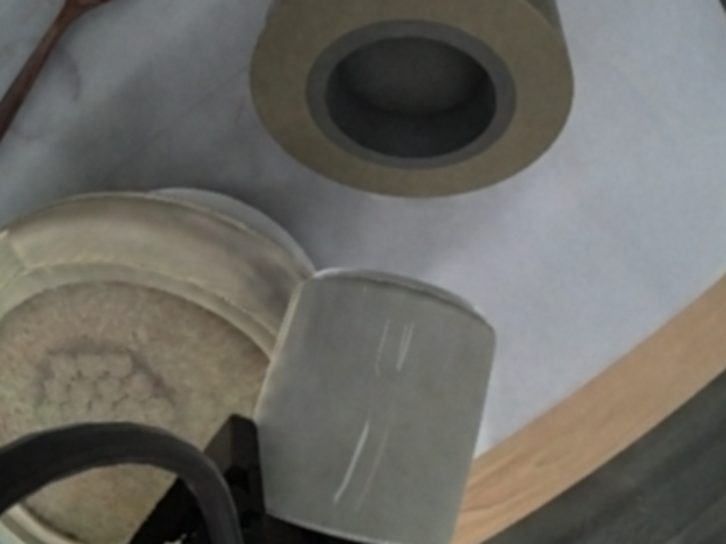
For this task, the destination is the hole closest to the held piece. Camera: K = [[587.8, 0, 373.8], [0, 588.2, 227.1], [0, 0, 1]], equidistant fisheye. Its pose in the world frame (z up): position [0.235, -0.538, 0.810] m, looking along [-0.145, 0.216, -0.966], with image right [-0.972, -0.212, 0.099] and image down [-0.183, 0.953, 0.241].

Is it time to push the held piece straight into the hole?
Not yet. Swing the held piece's rear end 10° right and 10° towards the camera, pivoting on its leading end. Then slide it straight in.

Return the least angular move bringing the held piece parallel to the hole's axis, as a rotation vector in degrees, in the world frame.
[12, -6, 6]

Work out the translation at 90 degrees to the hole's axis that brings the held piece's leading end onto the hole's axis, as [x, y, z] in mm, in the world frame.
[0.1, -0.4, 0.4]

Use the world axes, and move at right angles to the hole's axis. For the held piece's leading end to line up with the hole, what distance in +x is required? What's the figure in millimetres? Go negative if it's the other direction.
0
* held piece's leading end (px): (398, 303)
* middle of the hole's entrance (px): (410, 103)
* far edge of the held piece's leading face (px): (399, 325)
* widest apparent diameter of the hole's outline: 173 px
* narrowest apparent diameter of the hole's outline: 122 px
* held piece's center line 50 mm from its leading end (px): (355, 465)
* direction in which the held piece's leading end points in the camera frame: [0.25, -0.89, 0.37]
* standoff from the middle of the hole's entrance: 83 mm
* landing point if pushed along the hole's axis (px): (410, 104)
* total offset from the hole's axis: 1 mm
